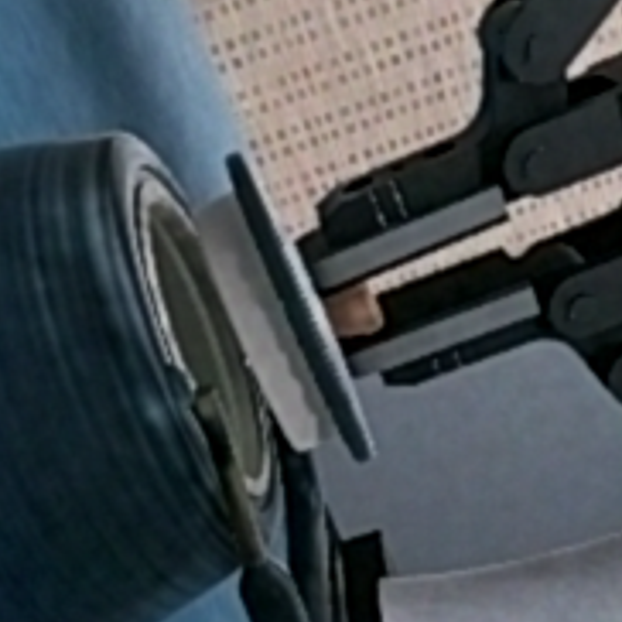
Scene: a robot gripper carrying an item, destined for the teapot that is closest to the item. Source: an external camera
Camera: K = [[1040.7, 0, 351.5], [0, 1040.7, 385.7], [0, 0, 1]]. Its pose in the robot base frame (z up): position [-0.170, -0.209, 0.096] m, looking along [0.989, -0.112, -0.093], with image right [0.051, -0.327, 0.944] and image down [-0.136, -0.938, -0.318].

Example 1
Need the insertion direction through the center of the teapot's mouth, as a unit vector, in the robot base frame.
[0.00, 0.00, -1.00]
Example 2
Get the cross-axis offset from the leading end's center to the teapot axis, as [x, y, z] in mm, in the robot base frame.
[-4.2, 1.2, 0.0]
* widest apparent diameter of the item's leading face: 263 px
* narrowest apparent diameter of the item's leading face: 19 px
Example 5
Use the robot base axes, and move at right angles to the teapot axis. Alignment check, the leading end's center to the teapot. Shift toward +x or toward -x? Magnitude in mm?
Unclear from this view: somewhere between 9 mm -x and 4 mm +x. I'd look again from closer, or from another side.
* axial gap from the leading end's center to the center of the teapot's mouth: 6 mm
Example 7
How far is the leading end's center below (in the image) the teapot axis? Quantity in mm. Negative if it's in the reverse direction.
1
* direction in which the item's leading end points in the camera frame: [-0.92, 0.40, 0.00]
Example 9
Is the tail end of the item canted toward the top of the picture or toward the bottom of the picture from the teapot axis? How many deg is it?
up, 4 degrees
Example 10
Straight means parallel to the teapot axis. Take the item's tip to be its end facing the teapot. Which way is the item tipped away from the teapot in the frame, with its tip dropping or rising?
dropping
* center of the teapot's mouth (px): [211, 338]
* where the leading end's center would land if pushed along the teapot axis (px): [217, 342]
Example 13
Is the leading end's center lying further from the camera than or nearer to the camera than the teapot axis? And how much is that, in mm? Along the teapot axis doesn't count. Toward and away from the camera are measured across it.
Can't tell exactly from this view: probably between 1 mm nearer and 12 mm further. I'd look again from closer, or from another side.
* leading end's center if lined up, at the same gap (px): [240, 327]
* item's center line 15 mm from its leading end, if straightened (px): [322, 305]
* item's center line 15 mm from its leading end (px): [320, 299]
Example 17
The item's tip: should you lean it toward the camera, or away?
away
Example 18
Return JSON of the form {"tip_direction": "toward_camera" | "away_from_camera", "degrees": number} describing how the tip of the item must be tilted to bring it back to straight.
{"tip_direction": "away_from_camera", "degrees": 6}
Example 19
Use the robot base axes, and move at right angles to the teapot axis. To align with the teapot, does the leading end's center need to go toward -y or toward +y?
+y
